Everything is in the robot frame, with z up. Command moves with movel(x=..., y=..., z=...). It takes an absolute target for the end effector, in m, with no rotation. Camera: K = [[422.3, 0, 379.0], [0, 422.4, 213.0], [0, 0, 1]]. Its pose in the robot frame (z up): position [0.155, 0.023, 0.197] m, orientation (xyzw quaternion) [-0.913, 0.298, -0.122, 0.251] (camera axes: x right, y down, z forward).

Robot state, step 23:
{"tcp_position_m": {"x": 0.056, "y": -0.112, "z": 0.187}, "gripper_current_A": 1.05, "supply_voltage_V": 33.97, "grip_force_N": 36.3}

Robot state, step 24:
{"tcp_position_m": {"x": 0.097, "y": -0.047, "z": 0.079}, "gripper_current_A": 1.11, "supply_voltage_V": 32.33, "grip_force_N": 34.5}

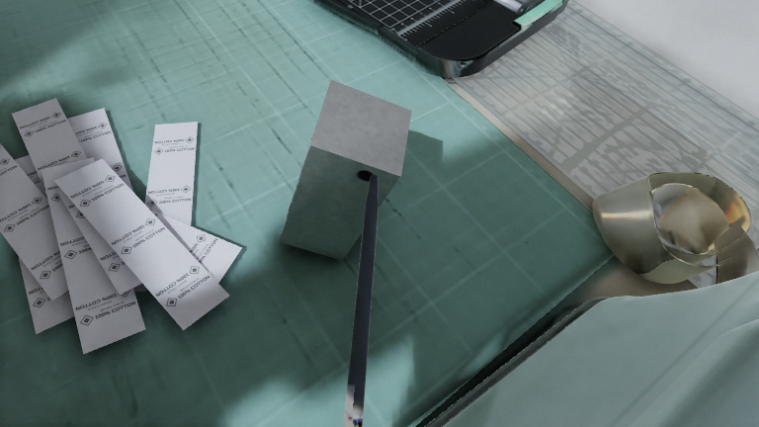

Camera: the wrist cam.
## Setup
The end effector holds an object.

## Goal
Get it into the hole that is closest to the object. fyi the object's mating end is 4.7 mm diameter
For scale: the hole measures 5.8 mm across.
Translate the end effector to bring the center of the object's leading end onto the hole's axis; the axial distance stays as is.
movel(x=0.095, y=-0.045, z=0.075)
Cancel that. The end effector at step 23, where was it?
{"x": 0.056, "y": -0.112, "z": 0.187}
